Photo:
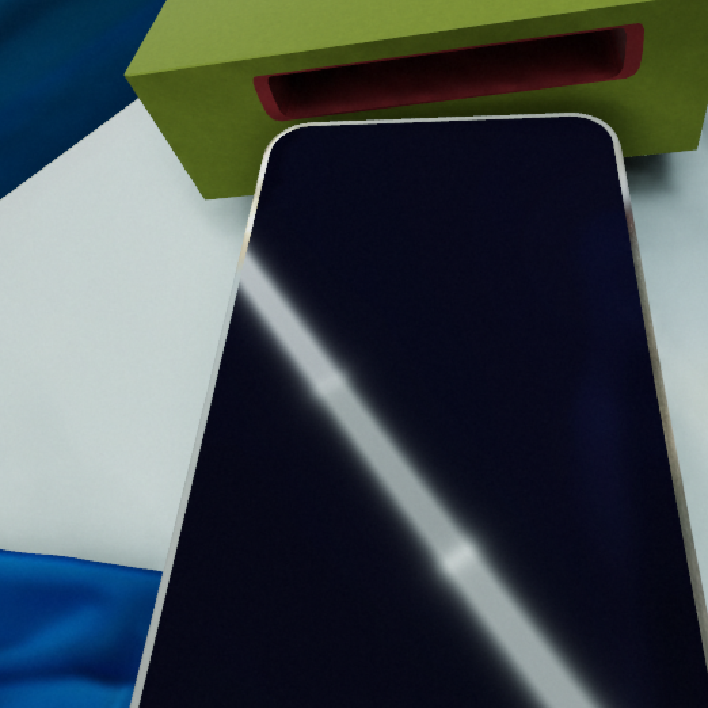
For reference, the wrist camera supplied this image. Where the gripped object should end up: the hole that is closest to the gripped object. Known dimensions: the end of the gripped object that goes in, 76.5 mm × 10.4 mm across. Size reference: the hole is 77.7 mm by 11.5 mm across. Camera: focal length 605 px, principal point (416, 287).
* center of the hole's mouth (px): (440, 77)
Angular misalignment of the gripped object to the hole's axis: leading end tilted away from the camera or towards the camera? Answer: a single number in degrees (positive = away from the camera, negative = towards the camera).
-5
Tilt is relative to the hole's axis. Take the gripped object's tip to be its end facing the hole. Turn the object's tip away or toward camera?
away
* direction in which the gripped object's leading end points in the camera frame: [0.05, -0.85, 0.52]
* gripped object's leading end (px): (438, 131)
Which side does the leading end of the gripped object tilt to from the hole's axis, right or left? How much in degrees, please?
0°
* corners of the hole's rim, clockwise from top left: (264, 77), (628, 26), (623, 76), (282, 119)
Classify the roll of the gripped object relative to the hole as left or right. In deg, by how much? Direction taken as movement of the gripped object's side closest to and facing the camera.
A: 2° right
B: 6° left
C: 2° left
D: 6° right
D
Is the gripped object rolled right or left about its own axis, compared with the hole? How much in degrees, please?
right, 6°
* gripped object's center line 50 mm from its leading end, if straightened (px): (430, 314)
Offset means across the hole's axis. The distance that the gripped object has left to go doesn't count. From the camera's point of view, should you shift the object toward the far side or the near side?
The near side
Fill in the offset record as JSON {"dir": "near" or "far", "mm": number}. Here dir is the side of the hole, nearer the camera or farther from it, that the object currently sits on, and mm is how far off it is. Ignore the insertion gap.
{"dir": "far", "mm": 9.9}
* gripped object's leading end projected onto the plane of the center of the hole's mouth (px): (439, 114)
